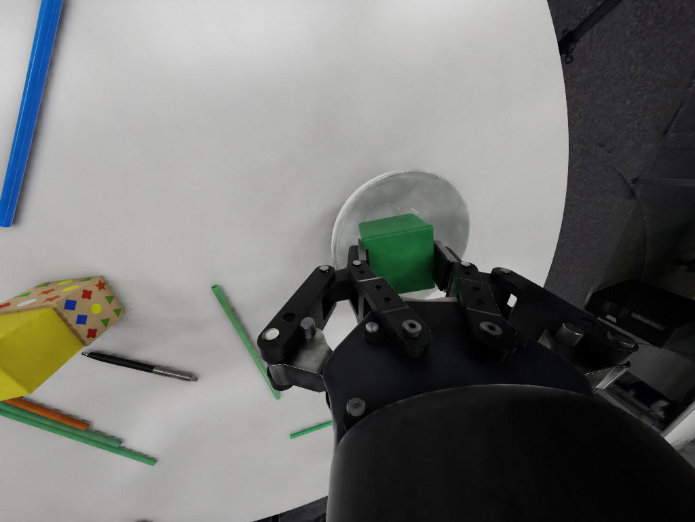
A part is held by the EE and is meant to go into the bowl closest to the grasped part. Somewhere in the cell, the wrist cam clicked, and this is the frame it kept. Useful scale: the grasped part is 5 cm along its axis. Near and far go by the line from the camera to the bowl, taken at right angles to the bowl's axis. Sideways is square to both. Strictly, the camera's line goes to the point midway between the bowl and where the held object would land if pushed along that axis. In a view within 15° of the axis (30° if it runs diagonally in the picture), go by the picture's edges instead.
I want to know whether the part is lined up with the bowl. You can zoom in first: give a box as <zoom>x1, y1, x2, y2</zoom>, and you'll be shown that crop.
<zoom>180, 10, 520, 350</zoom>
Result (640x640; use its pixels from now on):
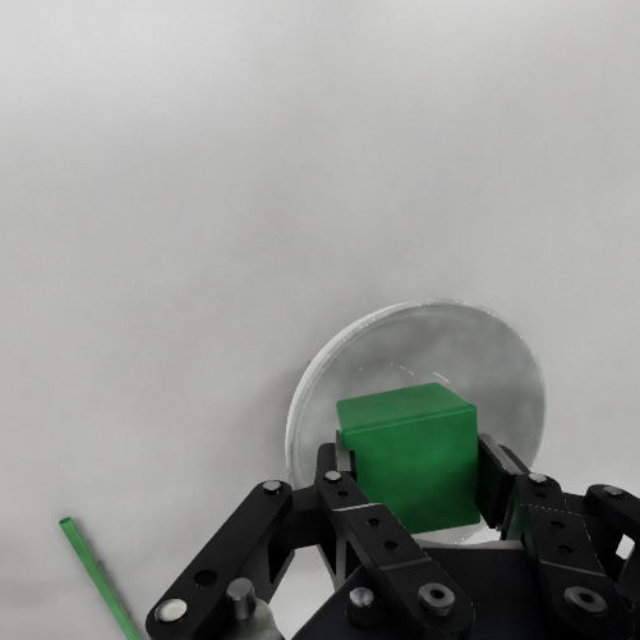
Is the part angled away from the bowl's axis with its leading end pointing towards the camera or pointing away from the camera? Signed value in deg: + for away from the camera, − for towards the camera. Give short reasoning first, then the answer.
Leading end at [392, 439]
50 mm back along its center line: [415, 479]
If it were straight, that would be at [444, 484]
The difference has a component of 22.3 px towards the camera
At about 2.08 px/mm, that's 22.3 / 2.08 = 10.7 mm
Its tail end leans asin(10.7 / 50) = 12° that way, so its leading end points away from the camera
=> 12
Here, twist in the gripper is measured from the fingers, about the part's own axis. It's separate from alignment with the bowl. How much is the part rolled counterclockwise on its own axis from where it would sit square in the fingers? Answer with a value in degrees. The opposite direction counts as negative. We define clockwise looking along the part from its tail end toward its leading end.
11
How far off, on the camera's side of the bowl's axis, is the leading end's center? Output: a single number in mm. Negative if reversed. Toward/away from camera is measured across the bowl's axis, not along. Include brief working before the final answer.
Leading end at [392, 439], bowl at [423, 450]
Gap along the axis ≈ 12.0 mm
Pushed straight in, it lands at [383, 431]
Its miss has a component of 42.9 px towards the camera
Scale that way ≈ 1.57 px/mm
Offset = 42.9 / 1.57 = 27.3 mm
=> 27.3
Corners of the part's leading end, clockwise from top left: [335, 400], [438, 380], [445, 475], [351, 491]
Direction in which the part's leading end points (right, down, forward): [0.01, -0.38, 0.92]
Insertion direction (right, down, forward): [-0.23, -0.42, 0.88]
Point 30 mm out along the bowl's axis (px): [452, 473]
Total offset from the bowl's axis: 27.8 mm
